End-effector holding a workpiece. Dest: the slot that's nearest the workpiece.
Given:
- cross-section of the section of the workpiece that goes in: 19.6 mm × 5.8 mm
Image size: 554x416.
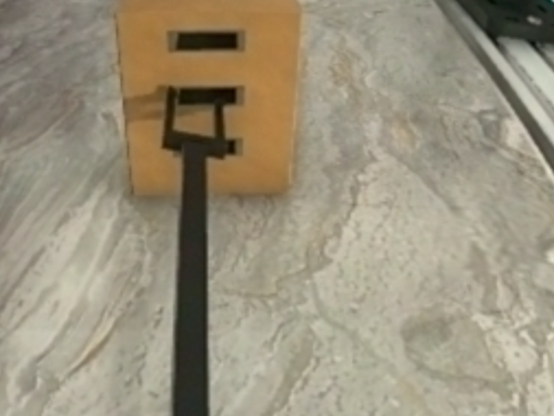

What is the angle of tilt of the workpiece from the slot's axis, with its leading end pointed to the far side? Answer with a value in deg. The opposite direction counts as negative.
1
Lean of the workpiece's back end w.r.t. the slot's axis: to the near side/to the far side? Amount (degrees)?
near side, 1°
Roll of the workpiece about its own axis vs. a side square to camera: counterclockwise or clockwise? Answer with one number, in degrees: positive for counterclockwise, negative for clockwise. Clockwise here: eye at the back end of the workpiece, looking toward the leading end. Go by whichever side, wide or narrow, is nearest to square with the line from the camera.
-11
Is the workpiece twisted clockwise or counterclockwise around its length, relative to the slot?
clockwise
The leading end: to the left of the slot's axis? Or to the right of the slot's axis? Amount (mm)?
left, 4 mm
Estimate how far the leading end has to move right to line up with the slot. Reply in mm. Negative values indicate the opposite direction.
4
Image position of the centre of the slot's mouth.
(207, 96)
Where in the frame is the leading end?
(195, 97)
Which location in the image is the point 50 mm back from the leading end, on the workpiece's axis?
(193, 176)
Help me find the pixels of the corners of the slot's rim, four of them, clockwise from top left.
(176, 88), (237, 87), (236, 104), (177, 105)
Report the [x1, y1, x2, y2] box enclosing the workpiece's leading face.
[165, 84, 225, 110]
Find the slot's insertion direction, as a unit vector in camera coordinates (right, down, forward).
[-0.01, -0.76, 0.65]
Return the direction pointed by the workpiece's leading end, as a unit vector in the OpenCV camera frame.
[-0.01, -0.75, 0.66]
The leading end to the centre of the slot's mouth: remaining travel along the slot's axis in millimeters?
0 mm
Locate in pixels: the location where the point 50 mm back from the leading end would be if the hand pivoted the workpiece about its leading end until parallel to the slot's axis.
(193, 177)
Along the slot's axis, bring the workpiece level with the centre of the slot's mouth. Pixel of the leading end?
(195, 96)
